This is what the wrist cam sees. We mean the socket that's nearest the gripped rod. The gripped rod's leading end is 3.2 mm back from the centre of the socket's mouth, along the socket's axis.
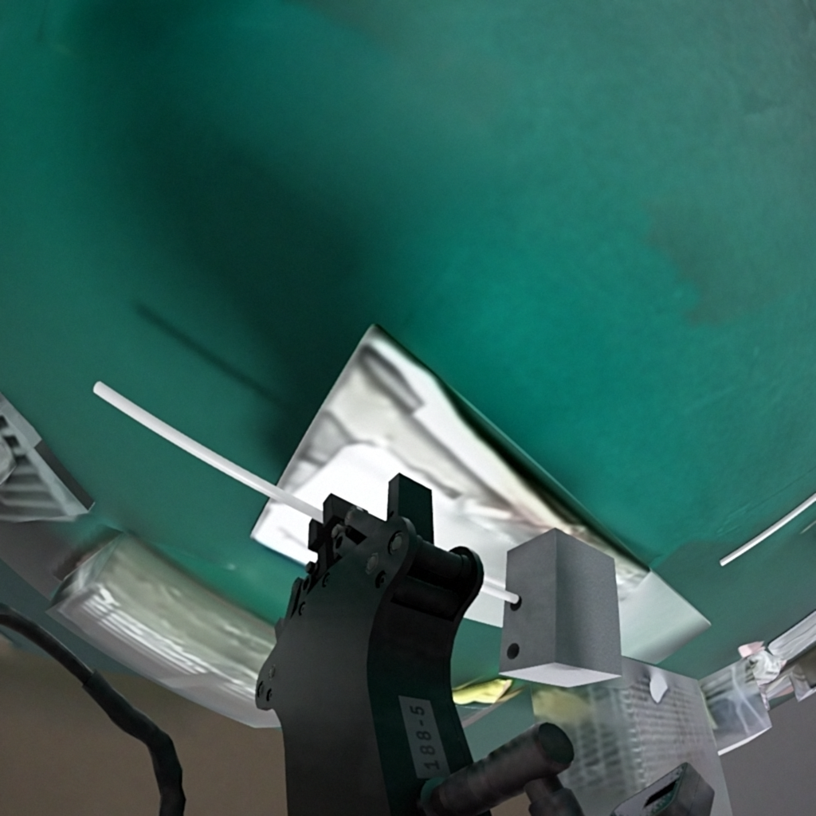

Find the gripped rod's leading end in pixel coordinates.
(515, 599)

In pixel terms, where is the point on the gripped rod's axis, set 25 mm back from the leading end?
(483, 587)

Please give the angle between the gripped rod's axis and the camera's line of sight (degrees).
44

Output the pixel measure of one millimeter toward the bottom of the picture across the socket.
1.8

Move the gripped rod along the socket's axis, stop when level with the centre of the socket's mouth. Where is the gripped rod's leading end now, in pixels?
(520, 600)

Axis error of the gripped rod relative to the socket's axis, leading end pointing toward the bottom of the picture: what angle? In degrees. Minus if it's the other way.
0

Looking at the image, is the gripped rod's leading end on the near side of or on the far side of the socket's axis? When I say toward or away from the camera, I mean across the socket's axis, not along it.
near side

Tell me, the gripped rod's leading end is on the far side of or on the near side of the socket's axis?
near side

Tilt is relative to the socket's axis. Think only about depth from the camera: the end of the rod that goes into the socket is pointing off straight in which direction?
Away from the camera

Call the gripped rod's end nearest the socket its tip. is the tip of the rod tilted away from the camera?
yes
